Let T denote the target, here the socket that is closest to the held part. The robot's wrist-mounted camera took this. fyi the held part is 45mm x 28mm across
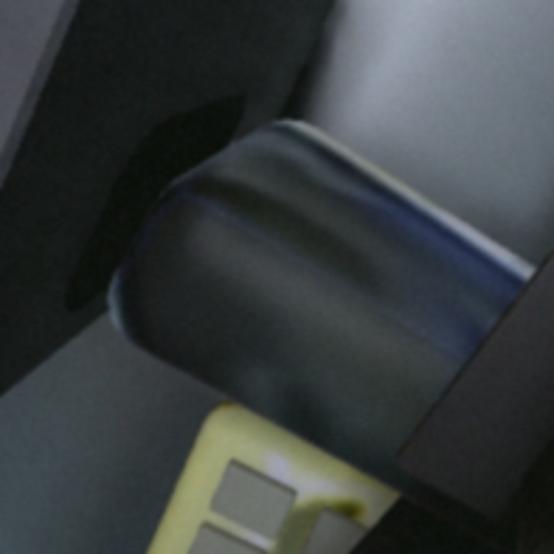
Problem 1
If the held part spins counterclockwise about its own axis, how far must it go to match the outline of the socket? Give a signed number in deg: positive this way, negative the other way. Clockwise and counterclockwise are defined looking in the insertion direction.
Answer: -7
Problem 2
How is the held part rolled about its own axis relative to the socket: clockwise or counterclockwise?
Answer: Counterclockwise
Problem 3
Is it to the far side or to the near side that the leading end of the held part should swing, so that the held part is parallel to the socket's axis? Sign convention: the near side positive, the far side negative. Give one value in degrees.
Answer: 0
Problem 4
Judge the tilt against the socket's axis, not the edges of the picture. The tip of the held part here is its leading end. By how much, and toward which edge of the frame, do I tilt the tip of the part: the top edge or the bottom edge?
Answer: 5° toward the bottom edge
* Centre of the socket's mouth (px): (170, 188)
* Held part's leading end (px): (191, 196)
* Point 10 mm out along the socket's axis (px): (233, 219)
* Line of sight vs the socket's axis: 77 degrees
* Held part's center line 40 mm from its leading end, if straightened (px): (429, 313)
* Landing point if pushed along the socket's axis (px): (171, 187)
